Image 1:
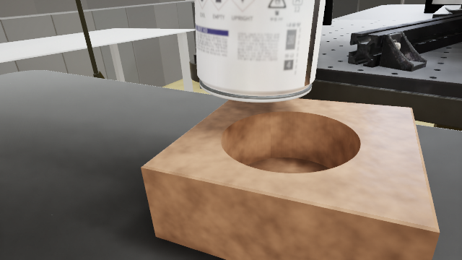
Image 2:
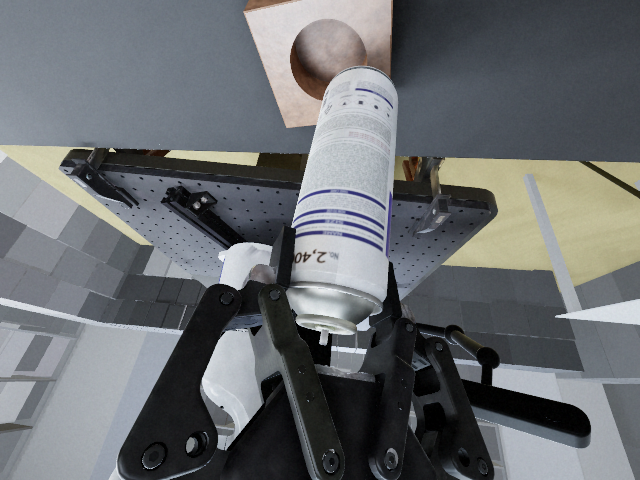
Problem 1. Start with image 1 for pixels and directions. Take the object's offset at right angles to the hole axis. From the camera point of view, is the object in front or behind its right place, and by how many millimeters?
Behind, 29.9 mm

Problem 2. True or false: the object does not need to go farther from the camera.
True

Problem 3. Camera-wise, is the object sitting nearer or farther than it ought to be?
farther

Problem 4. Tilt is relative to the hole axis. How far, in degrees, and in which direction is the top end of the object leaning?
4° to the right

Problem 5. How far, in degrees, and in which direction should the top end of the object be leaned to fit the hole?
4° to the left

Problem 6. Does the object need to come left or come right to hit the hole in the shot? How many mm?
Right, 15.9 mm
